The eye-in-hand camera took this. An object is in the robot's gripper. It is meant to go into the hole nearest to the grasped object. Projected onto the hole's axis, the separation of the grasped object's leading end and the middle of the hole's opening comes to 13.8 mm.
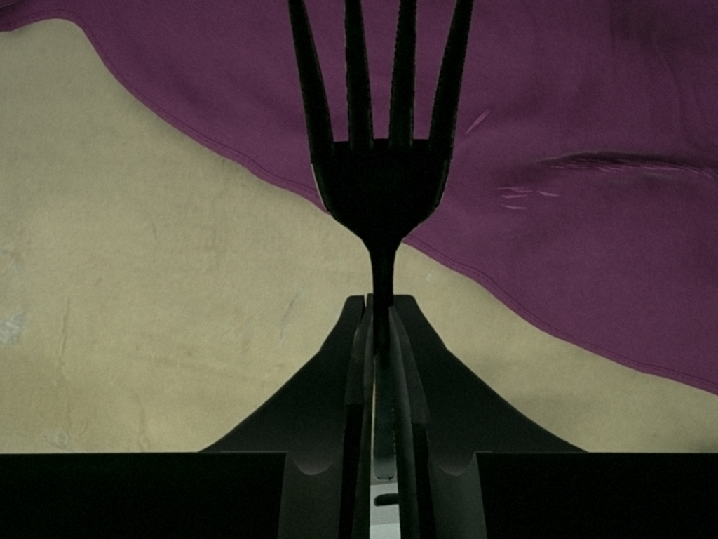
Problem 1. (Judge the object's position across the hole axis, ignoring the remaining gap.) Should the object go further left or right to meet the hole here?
left
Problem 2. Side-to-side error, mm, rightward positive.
3.0 mm
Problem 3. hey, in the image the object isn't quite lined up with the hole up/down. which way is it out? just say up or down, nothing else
up
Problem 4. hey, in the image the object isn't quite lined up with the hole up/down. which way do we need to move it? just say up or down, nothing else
down
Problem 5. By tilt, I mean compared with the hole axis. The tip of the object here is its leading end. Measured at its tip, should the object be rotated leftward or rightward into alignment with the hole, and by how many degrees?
Rightward, 17°
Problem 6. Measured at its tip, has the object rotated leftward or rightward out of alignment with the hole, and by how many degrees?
Leftward, 17°
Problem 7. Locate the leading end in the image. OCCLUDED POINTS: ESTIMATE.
(384, 479)
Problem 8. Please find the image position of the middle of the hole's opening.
(388, 499)
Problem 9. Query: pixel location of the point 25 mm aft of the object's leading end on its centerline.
(384, 457)
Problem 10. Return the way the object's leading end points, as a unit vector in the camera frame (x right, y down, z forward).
[0.03, 0.56, 0.83]
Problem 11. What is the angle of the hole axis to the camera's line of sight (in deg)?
23
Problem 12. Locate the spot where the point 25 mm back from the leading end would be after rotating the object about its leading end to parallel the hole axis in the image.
(362, 457)
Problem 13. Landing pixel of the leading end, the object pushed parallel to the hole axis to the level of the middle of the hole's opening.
(395, 490)
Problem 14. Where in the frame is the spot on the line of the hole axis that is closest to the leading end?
(377, 488)
